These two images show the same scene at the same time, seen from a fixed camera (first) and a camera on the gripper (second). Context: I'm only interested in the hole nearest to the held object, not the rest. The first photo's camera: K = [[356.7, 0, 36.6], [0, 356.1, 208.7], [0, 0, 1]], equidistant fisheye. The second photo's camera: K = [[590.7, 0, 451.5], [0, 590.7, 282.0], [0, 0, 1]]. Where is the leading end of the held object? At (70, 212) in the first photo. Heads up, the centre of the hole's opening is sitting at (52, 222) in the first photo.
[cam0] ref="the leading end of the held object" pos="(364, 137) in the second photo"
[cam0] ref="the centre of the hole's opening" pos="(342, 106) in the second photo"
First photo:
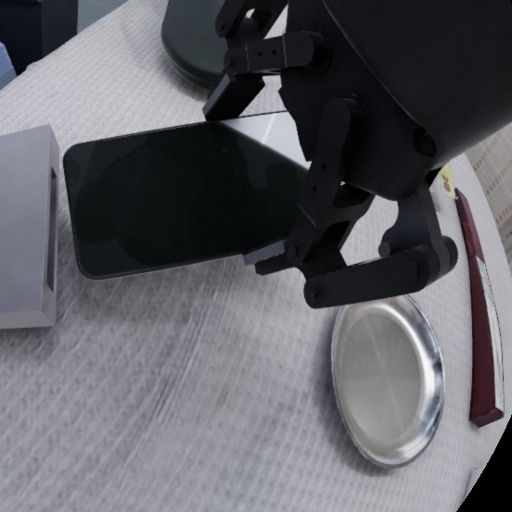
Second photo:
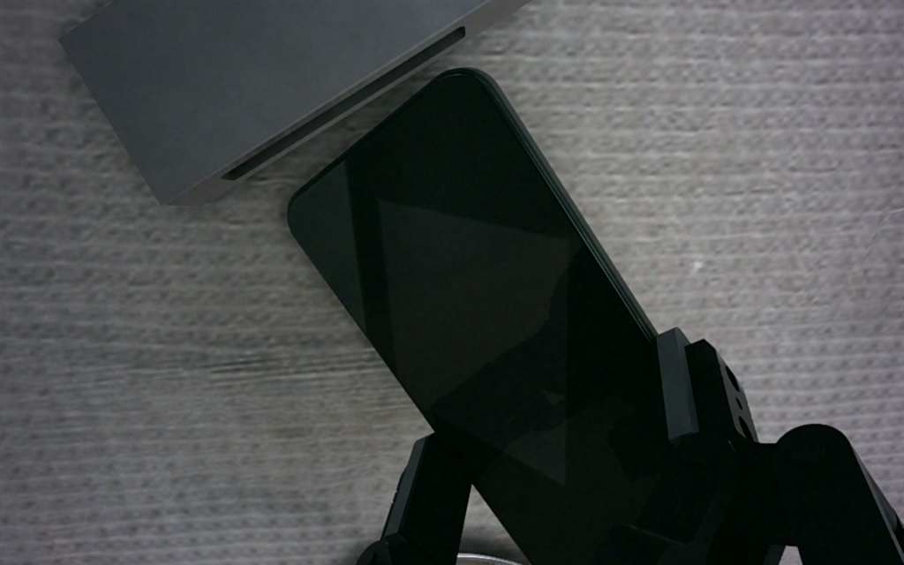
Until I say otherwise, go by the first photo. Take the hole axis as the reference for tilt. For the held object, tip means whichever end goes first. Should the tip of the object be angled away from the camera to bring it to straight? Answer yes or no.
yes
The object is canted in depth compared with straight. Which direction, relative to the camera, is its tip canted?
Toward the camera
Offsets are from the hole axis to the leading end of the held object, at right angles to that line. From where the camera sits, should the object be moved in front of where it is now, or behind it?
behind
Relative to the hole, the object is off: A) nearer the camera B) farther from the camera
A
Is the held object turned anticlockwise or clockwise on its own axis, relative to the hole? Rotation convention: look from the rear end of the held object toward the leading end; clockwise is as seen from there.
anticlockwise
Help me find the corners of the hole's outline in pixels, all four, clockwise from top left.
(51, 164), (56, 176), (53, 293), (46, 283)
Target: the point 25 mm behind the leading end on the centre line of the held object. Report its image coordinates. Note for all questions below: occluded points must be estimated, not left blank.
(116, 204)
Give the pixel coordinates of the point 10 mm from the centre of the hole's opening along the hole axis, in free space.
(70, 219)
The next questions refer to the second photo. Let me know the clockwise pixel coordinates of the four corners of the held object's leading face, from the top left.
(282, 201), (450, 63), (459, 61), (295, 195)
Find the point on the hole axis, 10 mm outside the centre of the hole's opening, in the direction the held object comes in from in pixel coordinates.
(361, 138)
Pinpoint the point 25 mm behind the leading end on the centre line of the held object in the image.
(417, 213)
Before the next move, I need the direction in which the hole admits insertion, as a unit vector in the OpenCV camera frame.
[-0.50, -0.86, -0.07]
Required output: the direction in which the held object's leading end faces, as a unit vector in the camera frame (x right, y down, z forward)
[-0.57, -0.81, -0.14]
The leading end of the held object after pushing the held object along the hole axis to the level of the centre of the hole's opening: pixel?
(342, 101)
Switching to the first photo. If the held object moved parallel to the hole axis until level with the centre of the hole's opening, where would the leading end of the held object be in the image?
(50, 215)
